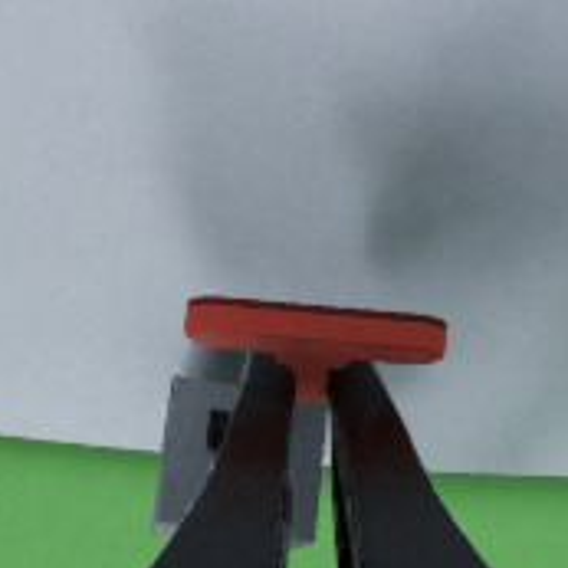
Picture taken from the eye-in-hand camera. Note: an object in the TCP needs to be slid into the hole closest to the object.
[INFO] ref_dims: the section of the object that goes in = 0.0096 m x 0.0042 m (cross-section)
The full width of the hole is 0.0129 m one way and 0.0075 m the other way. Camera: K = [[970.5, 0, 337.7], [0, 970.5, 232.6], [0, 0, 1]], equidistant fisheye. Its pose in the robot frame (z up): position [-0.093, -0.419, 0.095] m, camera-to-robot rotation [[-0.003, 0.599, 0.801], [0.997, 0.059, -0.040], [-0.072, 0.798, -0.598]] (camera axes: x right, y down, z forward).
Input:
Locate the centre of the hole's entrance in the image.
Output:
(244, 434)
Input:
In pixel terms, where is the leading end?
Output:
(310, 391)
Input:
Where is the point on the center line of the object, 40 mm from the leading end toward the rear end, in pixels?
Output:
(312, 330)
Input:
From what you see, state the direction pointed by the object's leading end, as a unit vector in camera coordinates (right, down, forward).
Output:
[-0.03, 0.34, 0.94]
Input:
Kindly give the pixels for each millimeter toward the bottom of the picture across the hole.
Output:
5.6
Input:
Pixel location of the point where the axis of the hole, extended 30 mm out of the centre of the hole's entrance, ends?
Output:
(270, 399)
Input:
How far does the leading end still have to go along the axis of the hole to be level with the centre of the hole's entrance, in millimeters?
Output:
Unclear from nearly end-on: about 9 to 27 mm. A look from the side would help.
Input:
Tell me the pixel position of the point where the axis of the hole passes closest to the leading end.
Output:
(259, 414)
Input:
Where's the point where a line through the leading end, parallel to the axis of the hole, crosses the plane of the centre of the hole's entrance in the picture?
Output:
(289, 414)
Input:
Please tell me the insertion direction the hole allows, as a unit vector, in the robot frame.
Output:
[0.94, -0.23, -0.23]
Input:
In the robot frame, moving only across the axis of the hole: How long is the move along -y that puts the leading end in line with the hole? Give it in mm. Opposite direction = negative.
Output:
7.5
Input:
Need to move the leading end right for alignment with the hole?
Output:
no
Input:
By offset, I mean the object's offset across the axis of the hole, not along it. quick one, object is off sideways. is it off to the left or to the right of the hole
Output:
to the right
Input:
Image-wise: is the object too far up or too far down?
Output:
Too far up
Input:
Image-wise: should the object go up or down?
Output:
Down
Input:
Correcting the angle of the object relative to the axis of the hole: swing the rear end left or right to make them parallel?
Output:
right
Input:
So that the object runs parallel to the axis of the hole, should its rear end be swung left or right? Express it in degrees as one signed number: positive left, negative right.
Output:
-11
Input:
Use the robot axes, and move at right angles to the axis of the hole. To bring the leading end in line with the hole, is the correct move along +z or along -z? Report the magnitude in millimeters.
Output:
+z, 5.0 mm
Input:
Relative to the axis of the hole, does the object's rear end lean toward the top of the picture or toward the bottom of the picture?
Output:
down
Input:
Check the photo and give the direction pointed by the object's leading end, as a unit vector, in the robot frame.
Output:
[0.96, -0.05, -0.29]
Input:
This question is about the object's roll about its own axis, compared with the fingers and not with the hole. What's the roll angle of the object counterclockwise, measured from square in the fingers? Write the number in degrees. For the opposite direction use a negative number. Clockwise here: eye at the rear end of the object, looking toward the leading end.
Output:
-5
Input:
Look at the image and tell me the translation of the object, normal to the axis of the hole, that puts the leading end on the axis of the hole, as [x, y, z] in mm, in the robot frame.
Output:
[-0.6, -7.5, 5.0]
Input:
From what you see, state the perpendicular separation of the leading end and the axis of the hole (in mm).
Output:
9.0 mm
